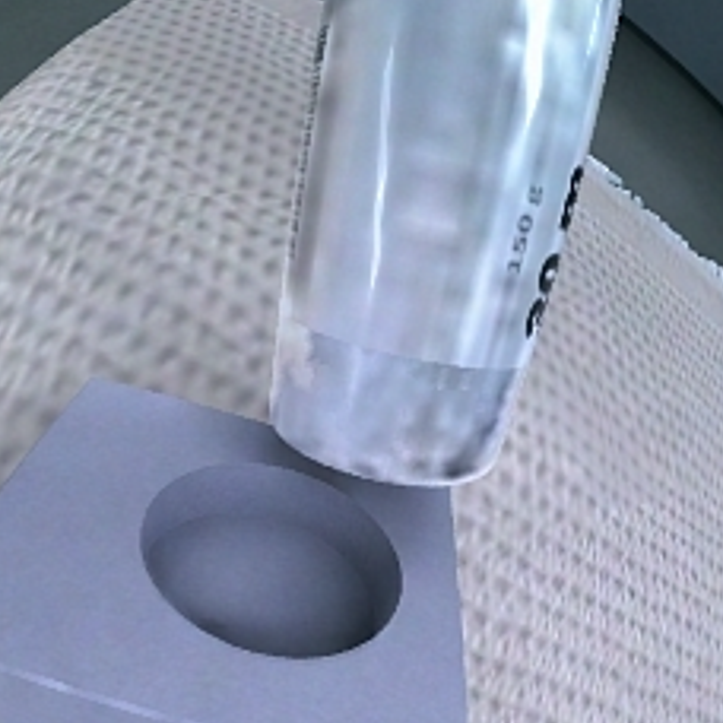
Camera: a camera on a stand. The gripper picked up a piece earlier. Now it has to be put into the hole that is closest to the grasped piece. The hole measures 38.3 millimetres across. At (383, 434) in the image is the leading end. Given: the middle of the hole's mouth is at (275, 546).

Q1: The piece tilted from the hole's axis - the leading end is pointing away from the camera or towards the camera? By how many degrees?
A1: towards, 6°

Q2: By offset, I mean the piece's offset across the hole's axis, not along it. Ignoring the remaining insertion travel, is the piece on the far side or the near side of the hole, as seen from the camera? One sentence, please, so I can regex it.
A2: It is on the far side.

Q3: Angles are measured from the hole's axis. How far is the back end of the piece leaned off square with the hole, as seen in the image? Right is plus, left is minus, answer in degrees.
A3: -10°

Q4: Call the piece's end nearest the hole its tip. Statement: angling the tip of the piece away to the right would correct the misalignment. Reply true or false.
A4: false
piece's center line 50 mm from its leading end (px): (448, 120)
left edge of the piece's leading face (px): (272, 410)
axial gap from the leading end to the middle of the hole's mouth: 11 mm
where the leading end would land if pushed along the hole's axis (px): (361, 483)
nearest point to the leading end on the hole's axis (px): (295, 490)
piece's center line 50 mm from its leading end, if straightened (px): (514, 138)
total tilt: 12°
